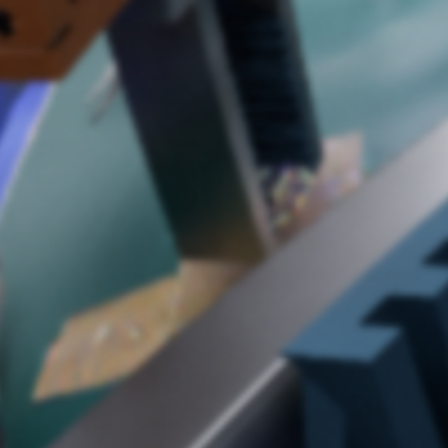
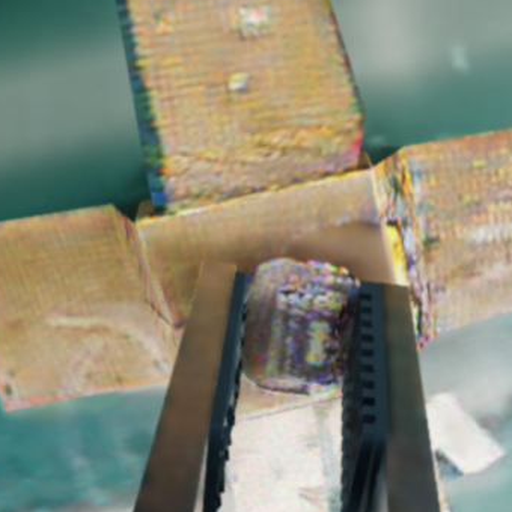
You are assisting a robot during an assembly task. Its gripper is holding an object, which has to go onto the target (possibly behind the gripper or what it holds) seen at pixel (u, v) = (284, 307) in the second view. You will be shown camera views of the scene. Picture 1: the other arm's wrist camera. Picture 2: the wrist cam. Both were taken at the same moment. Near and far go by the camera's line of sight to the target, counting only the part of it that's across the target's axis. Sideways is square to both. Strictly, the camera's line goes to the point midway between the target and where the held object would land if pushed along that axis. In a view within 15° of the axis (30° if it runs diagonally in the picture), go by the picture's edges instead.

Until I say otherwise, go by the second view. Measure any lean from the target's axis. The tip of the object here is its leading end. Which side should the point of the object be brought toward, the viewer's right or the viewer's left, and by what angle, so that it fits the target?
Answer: The viewer's left, 5°
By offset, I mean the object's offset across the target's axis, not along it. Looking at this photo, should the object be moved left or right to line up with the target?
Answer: It should be moved left.
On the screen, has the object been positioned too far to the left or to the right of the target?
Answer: It has been positioned too far to the right.
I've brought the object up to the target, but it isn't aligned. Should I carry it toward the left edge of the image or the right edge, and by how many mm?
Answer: The left edge, 2 mm
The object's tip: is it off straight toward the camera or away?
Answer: Toward, by 2°.
